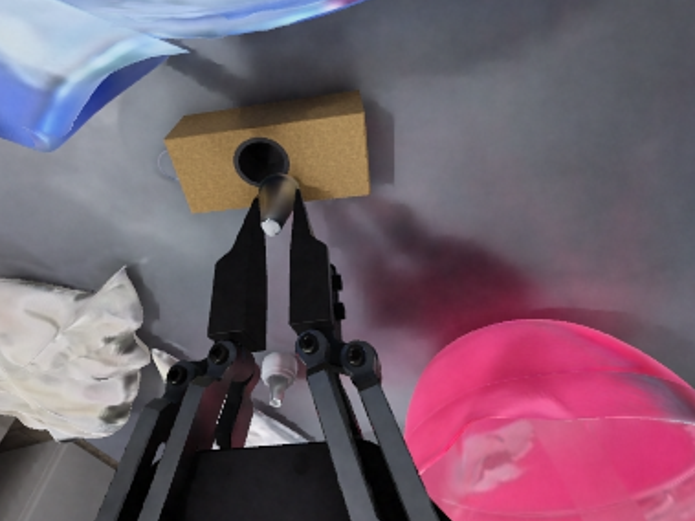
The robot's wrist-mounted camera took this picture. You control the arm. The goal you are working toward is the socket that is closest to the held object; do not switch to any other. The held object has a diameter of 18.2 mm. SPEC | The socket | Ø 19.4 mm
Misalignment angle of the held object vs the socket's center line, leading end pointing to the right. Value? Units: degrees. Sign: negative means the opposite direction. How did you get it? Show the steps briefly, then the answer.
Leading end at (279, 192)
30 mm back along its center line: (270, 229)
If it were straight, that would be at (271, 235)
The difference has a component of 2.4 px to the left
At about 2.75 px/mm, that's 2.4 / 2.75 = 0.9 mm
Its rear end leans asin(0.9 / 30) = 2° that way, so its leading end points to the right
=> 2
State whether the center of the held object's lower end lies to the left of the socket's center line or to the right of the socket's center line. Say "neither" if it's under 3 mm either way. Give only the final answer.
Right
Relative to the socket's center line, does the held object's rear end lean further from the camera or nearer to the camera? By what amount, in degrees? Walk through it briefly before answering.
If it were straight, the held object would be seen about 32° from end-on
It's seen about 28° from end-on
Its rear end leans 32 - 28 = 4° nearer to the camera, so its leading end points further from the camera
=> Nearer, 4°
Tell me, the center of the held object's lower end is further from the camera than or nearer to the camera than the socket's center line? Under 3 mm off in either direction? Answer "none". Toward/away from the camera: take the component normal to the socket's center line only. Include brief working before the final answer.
Leading end at (279, 192), socket at (261, 163)
Gap along the axis ≈ 2.4 mm
Pushed straight in, it lands at (280, 189)
Its miss has a component of 20.6 px further from the camera
Scale that way ≈ 2.01 px/mm
Offset = 20.6 / 2.01 = 10.2 mm
=> Further
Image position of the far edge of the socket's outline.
(257, 182)
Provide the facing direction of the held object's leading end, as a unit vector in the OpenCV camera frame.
[0.07, -0.47, 0.88]
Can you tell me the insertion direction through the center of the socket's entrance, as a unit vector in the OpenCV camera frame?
[0.06, -0.54, 0.84]
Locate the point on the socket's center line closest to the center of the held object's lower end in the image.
(260, 166)
